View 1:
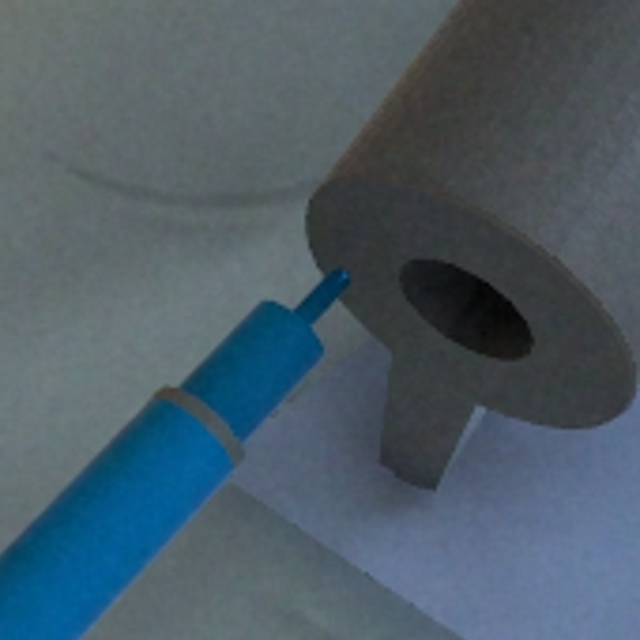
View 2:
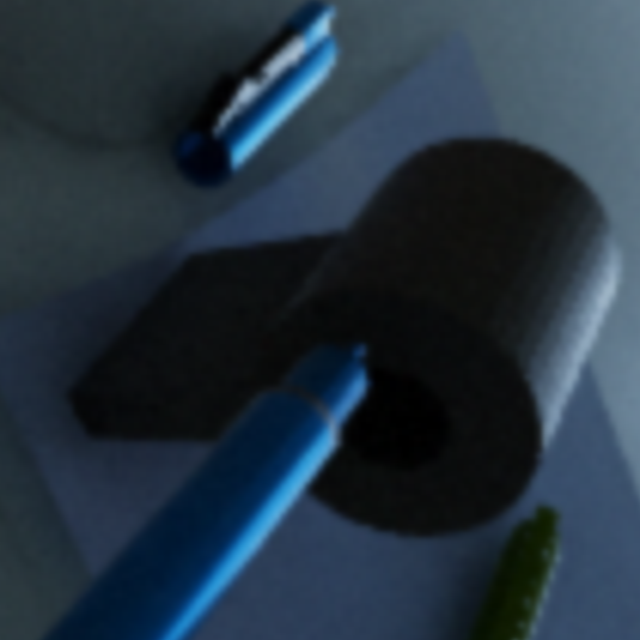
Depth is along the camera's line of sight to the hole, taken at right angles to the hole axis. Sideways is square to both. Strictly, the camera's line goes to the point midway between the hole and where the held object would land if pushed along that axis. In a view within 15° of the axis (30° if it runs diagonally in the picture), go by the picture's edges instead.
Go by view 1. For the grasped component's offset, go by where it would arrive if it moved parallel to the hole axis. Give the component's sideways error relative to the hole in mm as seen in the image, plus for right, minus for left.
-12.8 mm
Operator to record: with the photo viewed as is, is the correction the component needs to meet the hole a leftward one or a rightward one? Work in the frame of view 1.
Rightward
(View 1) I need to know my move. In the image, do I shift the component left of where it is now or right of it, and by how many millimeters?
Right of it, 12.8 mm
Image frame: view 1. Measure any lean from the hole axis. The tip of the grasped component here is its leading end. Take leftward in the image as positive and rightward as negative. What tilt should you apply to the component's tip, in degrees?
7°
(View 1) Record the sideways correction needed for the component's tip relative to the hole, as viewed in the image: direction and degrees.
Left, 7°
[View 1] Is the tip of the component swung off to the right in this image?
Yes.
